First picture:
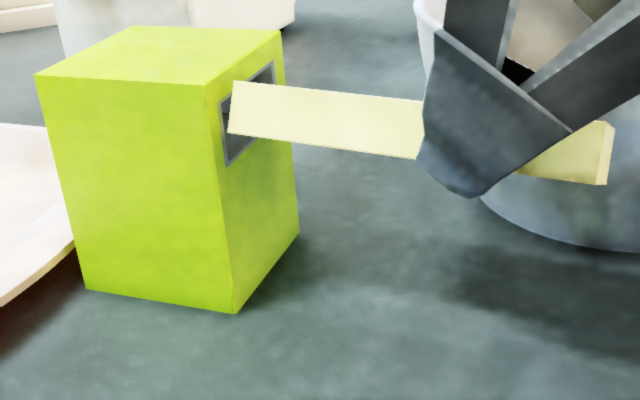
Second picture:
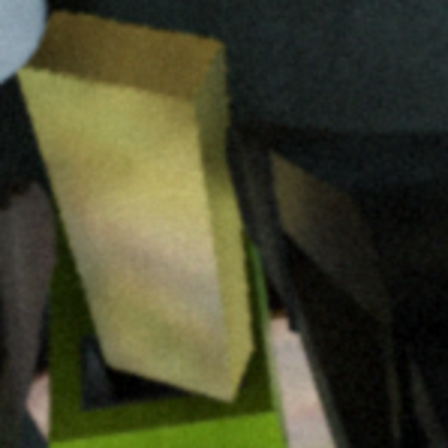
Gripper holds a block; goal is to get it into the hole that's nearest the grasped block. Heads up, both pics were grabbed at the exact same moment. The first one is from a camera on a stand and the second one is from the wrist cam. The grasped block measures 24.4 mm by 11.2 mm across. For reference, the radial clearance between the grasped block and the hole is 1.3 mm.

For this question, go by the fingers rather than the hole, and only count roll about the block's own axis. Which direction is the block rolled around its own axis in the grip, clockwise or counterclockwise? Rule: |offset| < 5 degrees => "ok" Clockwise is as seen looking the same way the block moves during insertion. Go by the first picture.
Clockwise

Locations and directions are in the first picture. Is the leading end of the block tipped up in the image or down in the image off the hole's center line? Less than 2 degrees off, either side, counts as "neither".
Up

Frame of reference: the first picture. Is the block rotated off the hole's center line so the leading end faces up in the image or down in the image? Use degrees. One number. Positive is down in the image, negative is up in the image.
-3

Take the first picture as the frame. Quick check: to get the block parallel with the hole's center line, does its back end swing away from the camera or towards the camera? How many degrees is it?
4 degrees away

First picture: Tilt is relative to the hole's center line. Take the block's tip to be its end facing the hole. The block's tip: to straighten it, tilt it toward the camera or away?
Toward, by 4°.

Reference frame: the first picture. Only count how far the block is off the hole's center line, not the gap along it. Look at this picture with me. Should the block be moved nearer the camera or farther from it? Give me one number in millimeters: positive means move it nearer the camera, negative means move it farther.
-5 mm

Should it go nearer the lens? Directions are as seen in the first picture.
No

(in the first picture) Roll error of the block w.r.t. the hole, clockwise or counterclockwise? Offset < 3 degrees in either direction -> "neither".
Clockwise

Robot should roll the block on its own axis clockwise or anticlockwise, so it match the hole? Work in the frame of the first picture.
anticlockwise
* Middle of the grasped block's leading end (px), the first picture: (255, 110)
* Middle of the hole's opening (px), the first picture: (250, 111)
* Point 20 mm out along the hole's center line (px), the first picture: (330, 117)
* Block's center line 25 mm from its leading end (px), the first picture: (356, 123)
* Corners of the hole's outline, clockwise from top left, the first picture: (220, 103), (271, 64), (276, 117), (228, 162)
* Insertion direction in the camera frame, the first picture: [-0.93, -0.10, 0.34]
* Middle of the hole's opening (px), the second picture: (160, 361)
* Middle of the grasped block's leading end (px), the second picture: (179, 358)
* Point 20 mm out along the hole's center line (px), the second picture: (137, 305)
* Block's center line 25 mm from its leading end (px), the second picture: (164, 281)
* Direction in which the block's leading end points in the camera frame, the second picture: [0.13, 0.66, 0.74]
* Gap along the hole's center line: 3 mm
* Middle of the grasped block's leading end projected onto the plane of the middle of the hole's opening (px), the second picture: (183, 367)
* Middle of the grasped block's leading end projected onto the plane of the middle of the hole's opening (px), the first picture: (242, 109)

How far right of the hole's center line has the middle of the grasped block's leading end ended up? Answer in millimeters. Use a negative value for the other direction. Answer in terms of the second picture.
3
